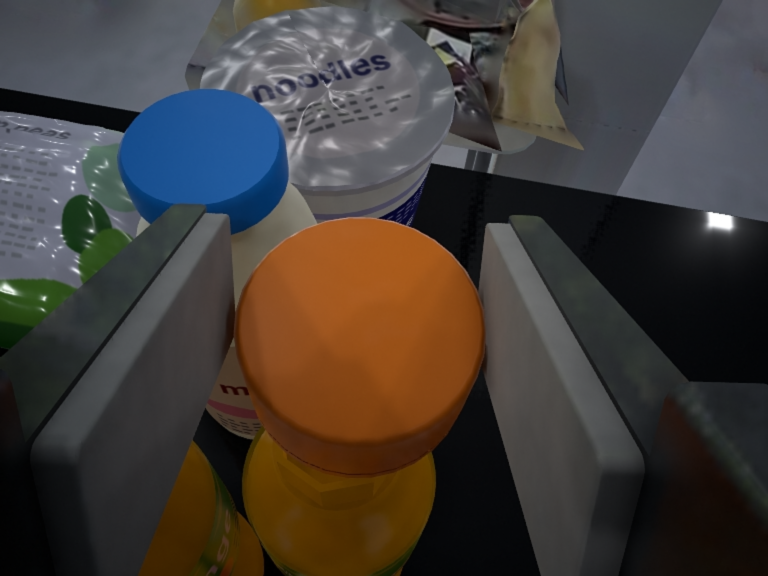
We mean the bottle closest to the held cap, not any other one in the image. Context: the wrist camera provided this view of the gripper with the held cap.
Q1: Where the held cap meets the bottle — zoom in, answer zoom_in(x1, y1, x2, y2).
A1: zoom_in(210, 196, 590, 576)
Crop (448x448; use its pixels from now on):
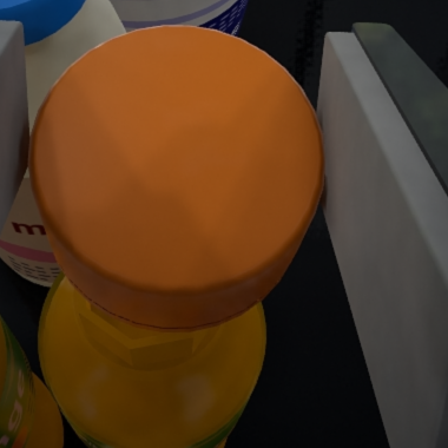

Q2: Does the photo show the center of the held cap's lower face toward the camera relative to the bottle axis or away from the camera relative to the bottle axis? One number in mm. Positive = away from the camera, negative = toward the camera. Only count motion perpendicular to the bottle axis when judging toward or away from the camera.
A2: -3.7

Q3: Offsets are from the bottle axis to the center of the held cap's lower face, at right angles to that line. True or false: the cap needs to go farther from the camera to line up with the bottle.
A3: True

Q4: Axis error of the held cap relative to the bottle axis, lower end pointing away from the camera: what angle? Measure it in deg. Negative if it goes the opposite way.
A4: 3

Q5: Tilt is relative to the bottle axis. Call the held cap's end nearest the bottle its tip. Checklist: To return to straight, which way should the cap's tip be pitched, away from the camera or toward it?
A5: The tip should be pitched 3° toward the camera.

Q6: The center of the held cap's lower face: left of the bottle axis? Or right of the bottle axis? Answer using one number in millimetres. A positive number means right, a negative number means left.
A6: 3.9

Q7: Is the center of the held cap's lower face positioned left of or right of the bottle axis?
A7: right

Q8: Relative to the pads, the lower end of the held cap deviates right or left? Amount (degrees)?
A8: left, 1°

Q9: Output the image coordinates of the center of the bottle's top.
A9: (149, 269)

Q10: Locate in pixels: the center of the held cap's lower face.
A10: (175, 203)

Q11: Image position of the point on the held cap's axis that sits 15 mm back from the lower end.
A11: (178, 155)

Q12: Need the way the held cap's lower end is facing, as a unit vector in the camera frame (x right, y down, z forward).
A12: [-0.06, 0.46, 0.89]

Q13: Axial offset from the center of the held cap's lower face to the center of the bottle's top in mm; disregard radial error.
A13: 35.9 mm

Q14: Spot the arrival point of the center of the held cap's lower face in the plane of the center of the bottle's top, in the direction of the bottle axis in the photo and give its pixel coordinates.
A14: (173, 289)
